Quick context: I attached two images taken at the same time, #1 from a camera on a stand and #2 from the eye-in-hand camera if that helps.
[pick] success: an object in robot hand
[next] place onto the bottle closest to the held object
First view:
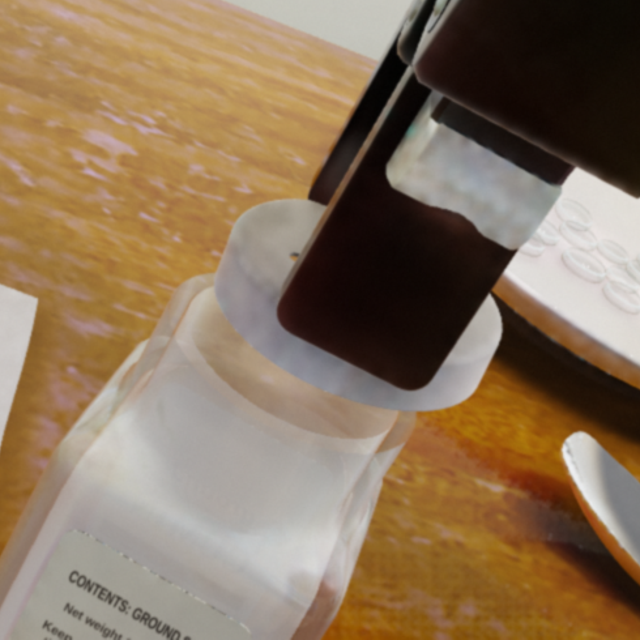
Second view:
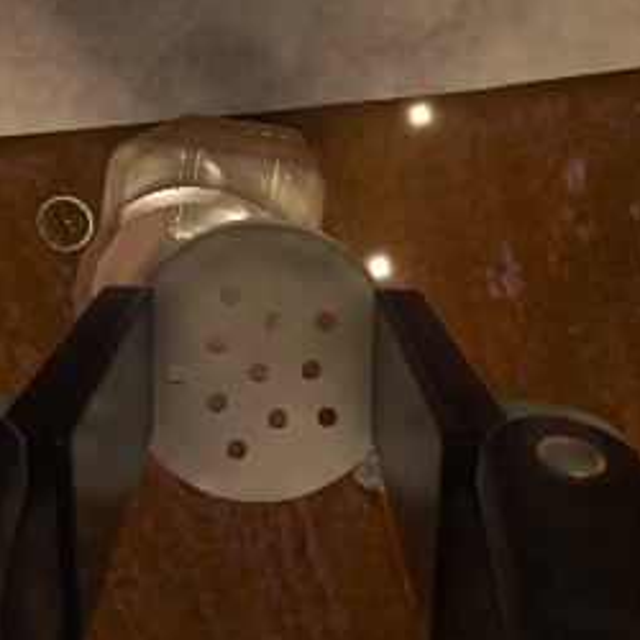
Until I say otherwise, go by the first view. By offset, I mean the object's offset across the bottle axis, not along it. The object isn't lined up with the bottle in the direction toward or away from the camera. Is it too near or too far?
Too far
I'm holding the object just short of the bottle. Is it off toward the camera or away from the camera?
It's off away from the camera.
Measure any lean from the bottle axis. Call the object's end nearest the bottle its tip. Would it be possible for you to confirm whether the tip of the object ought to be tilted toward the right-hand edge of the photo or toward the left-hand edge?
It ought to be tilted toward the left-hand edge.
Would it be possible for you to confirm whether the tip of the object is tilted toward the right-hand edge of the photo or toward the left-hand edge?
It is tilted toward the right-hand edge.
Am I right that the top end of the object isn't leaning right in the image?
Yes
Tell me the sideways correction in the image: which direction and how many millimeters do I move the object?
Left, 3.9 mm
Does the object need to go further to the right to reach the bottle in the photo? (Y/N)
N
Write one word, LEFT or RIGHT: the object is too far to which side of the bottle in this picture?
RIGHT
